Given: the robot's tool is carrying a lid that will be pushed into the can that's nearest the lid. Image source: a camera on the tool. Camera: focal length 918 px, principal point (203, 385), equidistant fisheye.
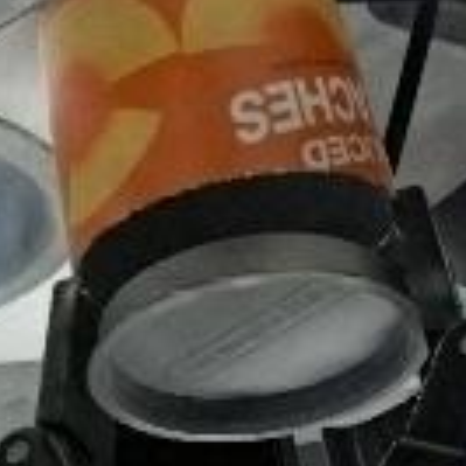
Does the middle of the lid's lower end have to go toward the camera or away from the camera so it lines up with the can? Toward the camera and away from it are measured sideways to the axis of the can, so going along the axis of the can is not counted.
Toward

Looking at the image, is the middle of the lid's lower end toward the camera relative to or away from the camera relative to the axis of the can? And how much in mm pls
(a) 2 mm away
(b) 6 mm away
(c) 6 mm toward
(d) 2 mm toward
b

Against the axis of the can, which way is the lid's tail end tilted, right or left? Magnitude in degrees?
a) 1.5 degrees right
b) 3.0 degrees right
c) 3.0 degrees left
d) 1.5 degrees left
c

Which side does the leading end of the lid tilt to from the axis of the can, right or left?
Right

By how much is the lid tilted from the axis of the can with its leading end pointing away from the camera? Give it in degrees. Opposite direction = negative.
+13.0
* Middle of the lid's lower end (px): (254, 326)
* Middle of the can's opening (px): (239, 250)
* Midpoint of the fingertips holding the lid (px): (248, 246)
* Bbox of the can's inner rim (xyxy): [79, 171, 394, 309]
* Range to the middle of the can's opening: 17.6 cm
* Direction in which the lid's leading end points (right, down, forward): [-0.11, -0.89, 0.45]
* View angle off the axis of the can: 68.1 degrees
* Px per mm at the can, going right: 5.2
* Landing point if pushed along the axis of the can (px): (240, 261)
